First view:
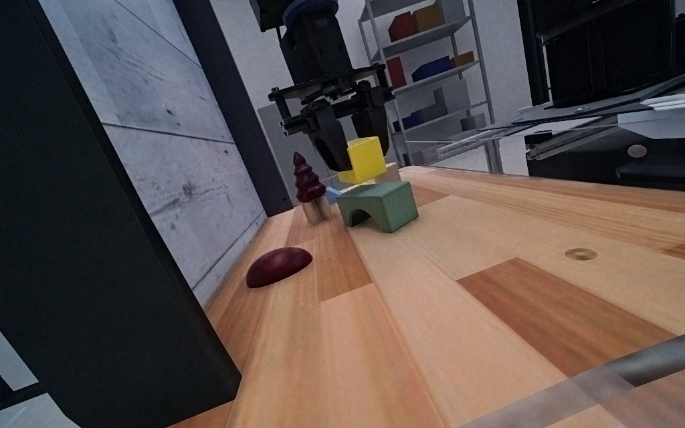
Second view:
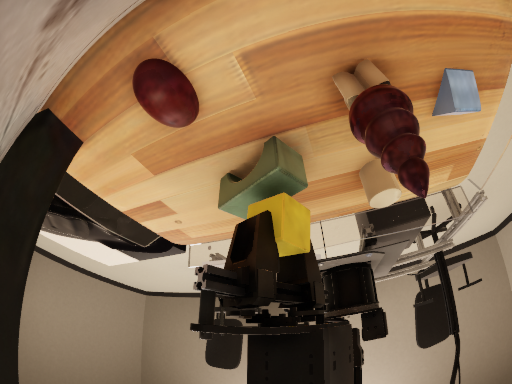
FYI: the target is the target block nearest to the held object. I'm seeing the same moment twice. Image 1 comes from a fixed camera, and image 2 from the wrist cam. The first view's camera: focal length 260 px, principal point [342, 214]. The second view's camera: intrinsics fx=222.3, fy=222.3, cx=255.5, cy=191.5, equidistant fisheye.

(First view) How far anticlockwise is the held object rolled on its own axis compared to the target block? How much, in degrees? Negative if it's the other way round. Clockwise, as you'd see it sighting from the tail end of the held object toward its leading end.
-5
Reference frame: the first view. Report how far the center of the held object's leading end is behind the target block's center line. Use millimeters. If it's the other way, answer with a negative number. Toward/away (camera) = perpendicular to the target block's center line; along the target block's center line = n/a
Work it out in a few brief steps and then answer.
The first view: leading end at [363, 176], target block at [368, 189]
The second view: leading end at [279, 207], target block at [260, 199]
Let g be the gap along the axis, d the offset away from the first view's camera, and s the offset to the right in the first view
s ≈ -1.0 mm
In the first view it looks 11.0 mm out along the axis: 0.98 g + 0.19 d = 11.0
In the second view it looks 12.5 mm across the axis (right is positive): 0.98 d + 0.19 s = 12.5
Solving: g = 8.7 mm, d = 12.9 mm
So: 12.9
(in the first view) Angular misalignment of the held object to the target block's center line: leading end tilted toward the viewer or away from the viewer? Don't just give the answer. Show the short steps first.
If it were straight, the held object would be seen about 82° from end-on
It's seen about 75° from end-on
Its tail end leans 82 - 75 = 7° toward the viewer, so its leading end points away from the viewer
So: Away
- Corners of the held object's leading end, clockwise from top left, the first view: [339, 181], [367, 169], [387, 171], [358, 185]
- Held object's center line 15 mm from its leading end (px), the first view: [358, 159]
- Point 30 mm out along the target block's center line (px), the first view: [356, 152]
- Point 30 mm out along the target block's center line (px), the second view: [261, 240]
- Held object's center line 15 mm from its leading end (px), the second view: [278, 228]
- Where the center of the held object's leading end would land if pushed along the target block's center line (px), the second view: [278, 195]
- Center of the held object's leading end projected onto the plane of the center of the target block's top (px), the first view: [366, 186]
